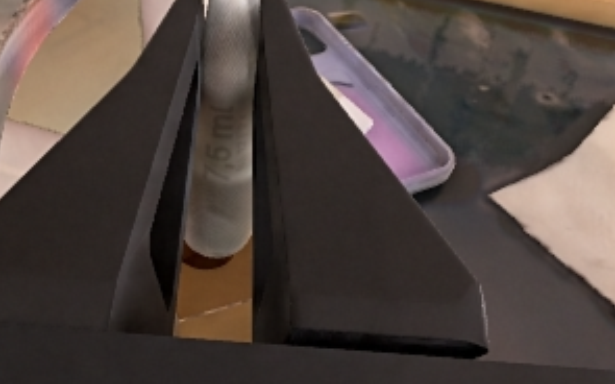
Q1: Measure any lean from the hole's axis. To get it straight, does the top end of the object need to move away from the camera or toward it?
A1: Away
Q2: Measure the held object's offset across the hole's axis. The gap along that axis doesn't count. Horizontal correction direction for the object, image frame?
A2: left
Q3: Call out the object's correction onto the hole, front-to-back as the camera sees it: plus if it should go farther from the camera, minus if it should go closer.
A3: +16 mm
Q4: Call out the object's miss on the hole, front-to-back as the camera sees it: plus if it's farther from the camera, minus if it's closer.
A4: -16 mm
